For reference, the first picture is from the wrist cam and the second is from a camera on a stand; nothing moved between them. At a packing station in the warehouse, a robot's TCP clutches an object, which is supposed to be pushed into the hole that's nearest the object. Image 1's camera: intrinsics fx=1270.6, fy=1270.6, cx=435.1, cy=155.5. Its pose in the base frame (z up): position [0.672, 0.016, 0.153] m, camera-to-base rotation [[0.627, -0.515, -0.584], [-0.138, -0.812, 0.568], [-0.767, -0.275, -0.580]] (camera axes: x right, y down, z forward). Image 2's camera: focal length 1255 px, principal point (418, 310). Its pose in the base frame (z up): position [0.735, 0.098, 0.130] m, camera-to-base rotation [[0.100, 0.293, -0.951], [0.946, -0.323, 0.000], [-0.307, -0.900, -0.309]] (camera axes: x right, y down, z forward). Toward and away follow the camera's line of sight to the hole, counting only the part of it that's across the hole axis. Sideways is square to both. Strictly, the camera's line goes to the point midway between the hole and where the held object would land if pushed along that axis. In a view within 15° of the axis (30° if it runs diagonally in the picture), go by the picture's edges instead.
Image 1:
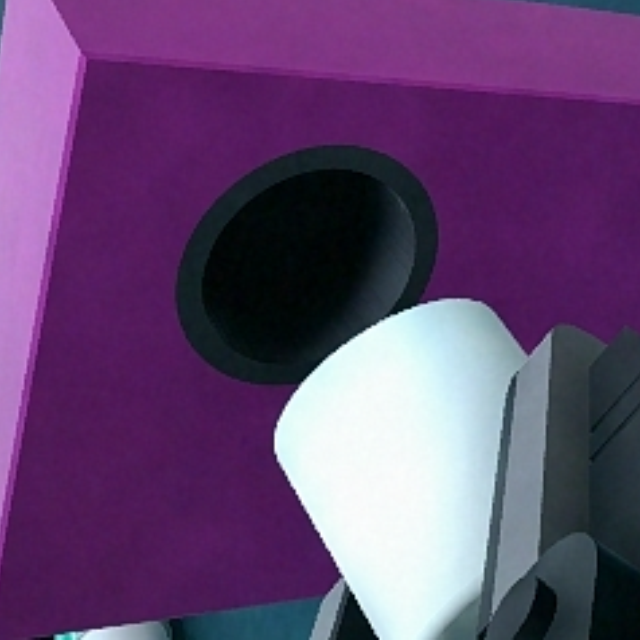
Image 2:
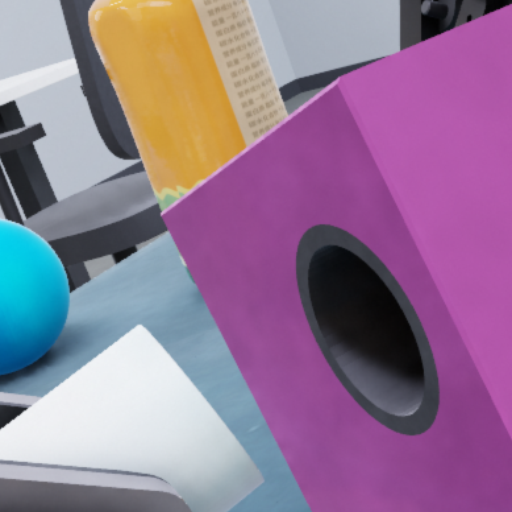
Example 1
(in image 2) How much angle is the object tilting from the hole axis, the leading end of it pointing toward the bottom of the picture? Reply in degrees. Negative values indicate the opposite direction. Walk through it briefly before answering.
Leading end at (202, 402)
10 mm back along its center line: (138, 453)
If it were straight, that would be at (132, 440)
The difference has a component of 13.8 px toward the bottom of the picture
At about 8.16 px/mm, that's 13.8 / 8.16 = 1.7 mm
Its back end leans asin(1.7 / 10) = 10° that way, so its leading end points toward the top of the picture
So: -10
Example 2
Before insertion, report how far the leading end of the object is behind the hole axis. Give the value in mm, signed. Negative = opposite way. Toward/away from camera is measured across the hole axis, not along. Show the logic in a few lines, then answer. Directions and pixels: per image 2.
Image 2: leading end at (202, 402), hole at (363, 331)
Image 1: leading end at (390, 389), hole at (312, 270)
Let g be the gap along the axis, d the offset away from image 2's camera, and s the offset downward in image 2
s ≈ -2.0 mm
In image 2 it looks 22.0 mm out along the axis: 0.9 g + 0.43 d = 22.0
In image 1 it looks -0.4 mm across the axis (right is positive): -0.6 d + 0.8 s = -0.4
Solving: g = 25.4 mm, d = -2.0 mm
So: -2.0
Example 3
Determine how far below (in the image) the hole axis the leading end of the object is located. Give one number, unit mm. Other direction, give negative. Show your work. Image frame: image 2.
Leading end at (202, 402), hole at (363, 331)
Gap along the axis ≈ 25.4 mm
Pushed straight in, it lands at (362, 315)
Its miss has a component of 14.7 px toward the top of the picture
Scale that way ≈ 7.38 px/mm
Offset = 14.7 / 7.38 = 2.0 mm
So: -2.0
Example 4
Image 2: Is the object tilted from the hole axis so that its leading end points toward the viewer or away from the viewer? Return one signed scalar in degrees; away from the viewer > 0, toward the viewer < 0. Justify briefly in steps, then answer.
If it were straight, the object would be seen about 72° from end-on
It's seen about 87° from end-on
Its back end leans 87 - 72 = 15° away from the viewer, so its leading end points toward the viewer
So: -15
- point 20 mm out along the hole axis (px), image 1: (383, 371)
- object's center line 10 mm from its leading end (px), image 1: (443, 470)
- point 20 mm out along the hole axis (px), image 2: (241, 399)
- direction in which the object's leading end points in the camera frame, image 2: [0.76, -0.61, 0.22]
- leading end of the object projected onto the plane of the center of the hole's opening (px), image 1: (298, 256)
